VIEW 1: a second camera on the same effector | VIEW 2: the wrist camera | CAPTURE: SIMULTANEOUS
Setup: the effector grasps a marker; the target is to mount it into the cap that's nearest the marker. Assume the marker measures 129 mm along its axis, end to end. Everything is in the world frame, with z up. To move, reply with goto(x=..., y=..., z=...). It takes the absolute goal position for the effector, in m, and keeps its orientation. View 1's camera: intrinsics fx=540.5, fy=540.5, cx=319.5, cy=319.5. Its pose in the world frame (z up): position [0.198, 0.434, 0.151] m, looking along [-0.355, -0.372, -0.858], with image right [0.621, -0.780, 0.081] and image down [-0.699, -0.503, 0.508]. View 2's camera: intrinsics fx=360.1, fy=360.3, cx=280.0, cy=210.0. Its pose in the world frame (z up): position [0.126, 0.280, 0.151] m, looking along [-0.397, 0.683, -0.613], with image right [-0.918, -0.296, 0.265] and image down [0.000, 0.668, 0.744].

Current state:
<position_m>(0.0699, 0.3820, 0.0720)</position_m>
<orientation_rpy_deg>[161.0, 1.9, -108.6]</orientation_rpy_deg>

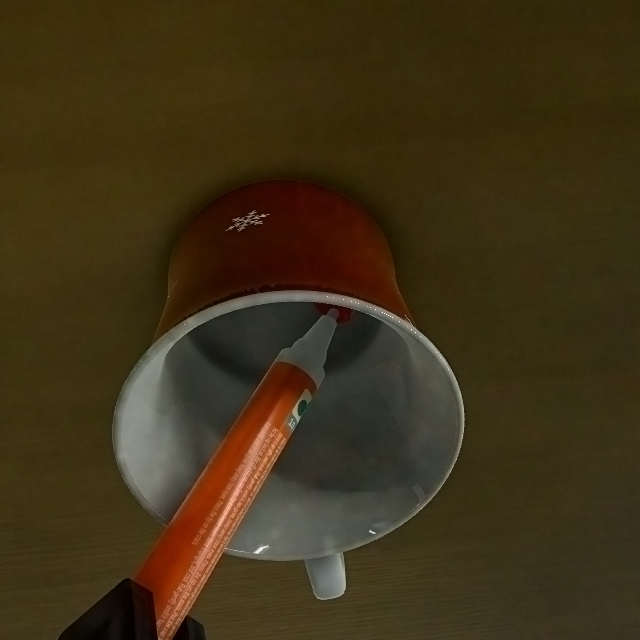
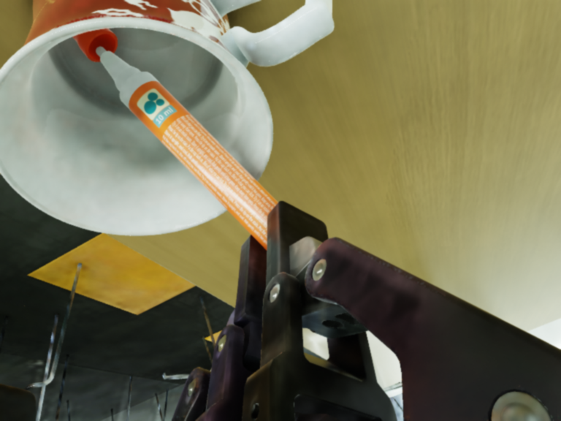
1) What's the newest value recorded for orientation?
[161.0, 1.9, -108.6]

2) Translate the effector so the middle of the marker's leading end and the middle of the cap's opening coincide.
goto(x=0.0686, y=0.3824, z=0.0688)

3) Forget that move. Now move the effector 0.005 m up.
goto(x=0.0699, y=0.3820, z=0.0770)
